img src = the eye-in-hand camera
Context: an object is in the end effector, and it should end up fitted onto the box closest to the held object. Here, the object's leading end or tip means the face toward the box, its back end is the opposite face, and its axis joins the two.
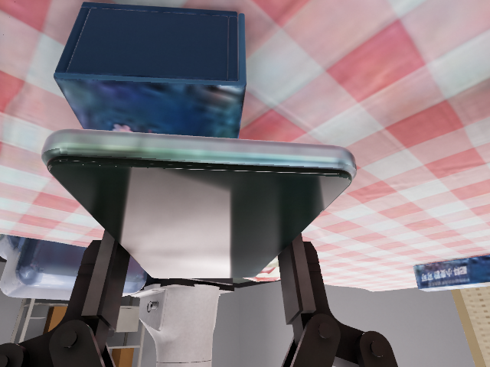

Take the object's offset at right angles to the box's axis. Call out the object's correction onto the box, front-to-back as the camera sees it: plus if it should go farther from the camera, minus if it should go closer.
+9 mm

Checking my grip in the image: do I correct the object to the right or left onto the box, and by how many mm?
Left, 16 mm
